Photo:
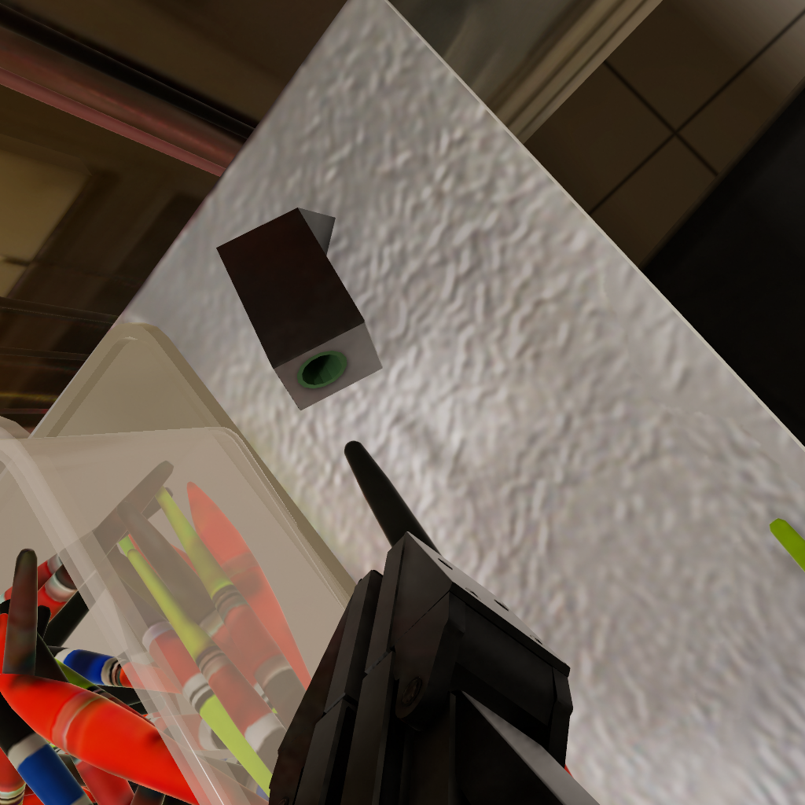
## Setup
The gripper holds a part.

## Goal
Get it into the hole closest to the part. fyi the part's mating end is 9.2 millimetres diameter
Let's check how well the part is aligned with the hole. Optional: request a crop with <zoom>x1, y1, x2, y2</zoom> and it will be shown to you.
<zoom>220, 280, 490, 550</zoom>
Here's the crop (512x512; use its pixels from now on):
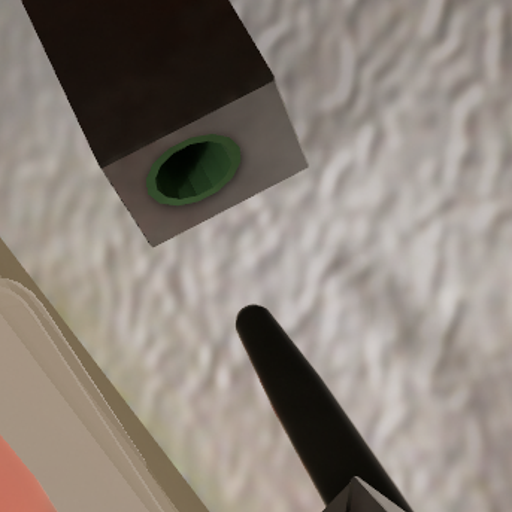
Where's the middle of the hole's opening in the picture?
(194, 170)
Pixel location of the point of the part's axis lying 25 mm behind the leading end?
(334, 453)
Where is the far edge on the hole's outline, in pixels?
(205, 192)
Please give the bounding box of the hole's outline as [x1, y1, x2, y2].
[156, 141, 231, 198]
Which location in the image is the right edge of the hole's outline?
(231, 152)
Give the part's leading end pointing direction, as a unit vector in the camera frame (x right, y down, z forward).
[-0.49, -0.70, 0.52]
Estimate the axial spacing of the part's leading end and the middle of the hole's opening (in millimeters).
11.2 mm
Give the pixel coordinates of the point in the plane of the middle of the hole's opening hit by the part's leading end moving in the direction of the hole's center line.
(216, 252)
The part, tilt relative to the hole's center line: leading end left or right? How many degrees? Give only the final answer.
Left, 4°
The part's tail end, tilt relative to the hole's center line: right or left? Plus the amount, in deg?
Right, 4°
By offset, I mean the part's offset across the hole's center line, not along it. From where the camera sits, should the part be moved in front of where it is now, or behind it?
in front
